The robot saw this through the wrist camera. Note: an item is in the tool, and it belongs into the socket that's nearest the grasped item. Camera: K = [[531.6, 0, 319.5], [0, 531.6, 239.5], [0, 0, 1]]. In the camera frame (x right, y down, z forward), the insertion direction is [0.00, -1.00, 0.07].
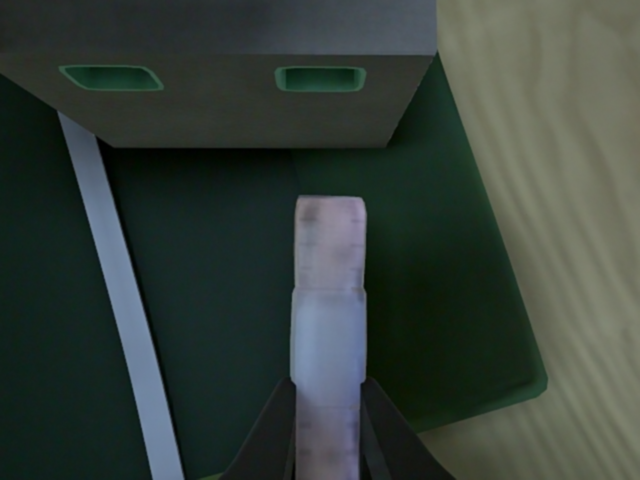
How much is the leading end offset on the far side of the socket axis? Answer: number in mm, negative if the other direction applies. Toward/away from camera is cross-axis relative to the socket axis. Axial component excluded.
9.5
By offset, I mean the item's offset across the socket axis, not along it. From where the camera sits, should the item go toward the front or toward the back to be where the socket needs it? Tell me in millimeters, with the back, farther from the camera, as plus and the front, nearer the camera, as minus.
-9.5 mm
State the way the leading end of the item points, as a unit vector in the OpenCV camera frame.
[0.02, -0.99, 0.14]
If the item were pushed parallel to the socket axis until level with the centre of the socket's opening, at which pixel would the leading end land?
(329, 96)
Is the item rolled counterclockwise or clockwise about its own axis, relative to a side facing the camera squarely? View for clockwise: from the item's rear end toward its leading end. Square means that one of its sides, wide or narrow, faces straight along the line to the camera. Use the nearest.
Clockwise
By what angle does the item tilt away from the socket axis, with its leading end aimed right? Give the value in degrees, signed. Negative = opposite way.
1
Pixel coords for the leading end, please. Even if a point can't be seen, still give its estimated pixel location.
(329, 197)
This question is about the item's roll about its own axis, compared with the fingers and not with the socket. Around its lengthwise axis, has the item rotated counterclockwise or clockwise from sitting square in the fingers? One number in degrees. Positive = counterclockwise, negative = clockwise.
-4
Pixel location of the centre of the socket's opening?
(320, 79)
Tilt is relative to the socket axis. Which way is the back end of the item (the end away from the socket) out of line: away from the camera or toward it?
Toward it
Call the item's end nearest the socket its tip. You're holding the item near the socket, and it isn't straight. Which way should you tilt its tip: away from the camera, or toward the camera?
toward
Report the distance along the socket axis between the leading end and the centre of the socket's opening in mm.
22.2 mm
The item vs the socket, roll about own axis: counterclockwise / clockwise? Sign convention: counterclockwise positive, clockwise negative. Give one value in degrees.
-4
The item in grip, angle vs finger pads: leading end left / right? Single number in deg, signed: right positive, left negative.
1
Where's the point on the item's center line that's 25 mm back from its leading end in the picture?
(328, 316)
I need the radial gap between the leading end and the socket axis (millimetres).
9.7
